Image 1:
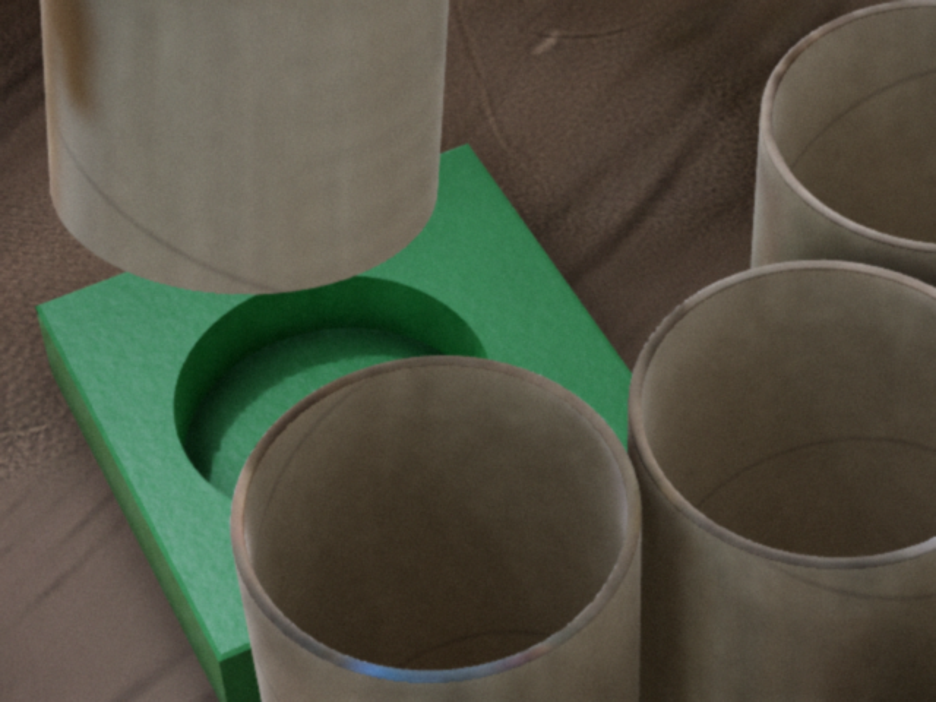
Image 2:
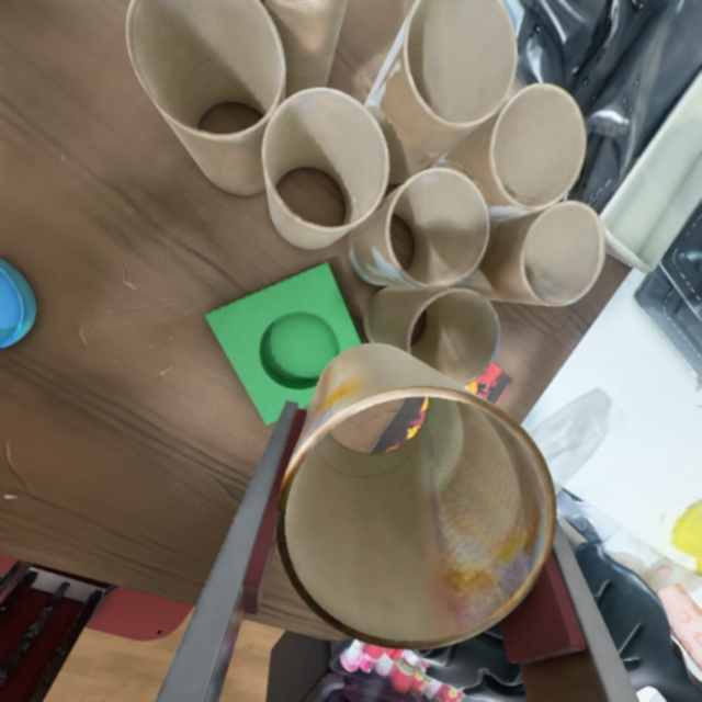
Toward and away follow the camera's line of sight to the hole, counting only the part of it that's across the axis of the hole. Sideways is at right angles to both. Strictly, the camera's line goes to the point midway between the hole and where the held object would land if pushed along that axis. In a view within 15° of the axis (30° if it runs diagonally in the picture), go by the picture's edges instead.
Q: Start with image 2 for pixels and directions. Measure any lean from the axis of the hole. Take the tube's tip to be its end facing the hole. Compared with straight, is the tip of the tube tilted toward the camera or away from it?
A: The tip is tilted 11° away from the camera.
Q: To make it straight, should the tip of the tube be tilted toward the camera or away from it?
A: The tip should be tilted 11° toward the camera.
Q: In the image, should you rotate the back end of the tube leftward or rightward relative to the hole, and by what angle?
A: Rightward, 7°
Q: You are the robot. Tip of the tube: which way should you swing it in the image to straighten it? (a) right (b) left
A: b
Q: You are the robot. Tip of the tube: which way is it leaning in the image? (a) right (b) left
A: a
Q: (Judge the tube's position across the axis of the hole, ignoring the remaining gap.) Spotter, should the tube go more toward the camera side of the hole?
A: Yes
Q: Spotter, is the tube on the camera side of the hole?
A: No
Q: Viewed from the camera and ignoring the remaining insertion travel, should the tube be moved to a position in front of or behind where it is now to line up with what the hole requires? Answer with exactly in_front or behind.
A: in_front
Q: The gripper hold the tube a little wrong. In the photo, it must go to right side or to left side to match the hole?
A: Left side
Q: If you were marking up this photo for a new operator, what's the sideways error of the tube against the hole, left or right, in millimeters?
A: Right, 24.7 mm
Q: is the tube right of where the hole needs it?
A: yes
